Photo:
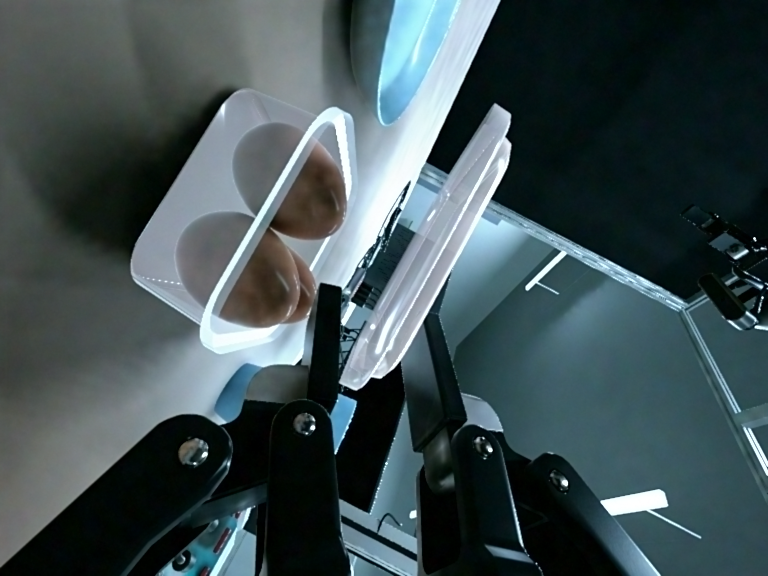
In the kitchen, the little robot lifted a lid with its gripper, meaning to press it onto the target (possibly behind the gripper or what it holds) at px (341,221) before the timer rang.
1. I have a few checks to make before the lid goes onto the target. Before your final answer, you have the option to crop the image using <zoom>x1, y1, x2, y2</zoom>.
<zoom>210, 20, 590, 400</zoom>
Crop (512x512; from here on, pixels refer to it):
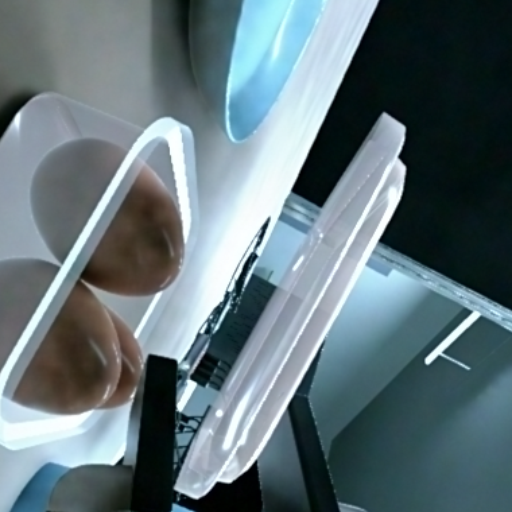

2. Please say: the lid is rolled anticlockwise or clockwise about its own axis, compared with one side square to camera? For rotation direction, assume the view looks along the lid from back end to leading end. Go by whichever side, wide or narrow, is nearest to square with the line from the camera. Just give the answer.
Clockwise
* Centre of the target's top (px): [177, 271]
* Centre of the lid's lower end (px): [263, 317]
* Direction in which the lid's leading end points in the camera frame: [-0.87, -0.48, -0.02]
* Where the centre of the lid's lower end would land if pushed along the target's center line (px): [175, 271]
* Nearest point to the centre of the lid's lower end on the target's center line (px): [264, 316]
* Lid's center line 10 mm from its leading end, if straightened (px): [292, 332]
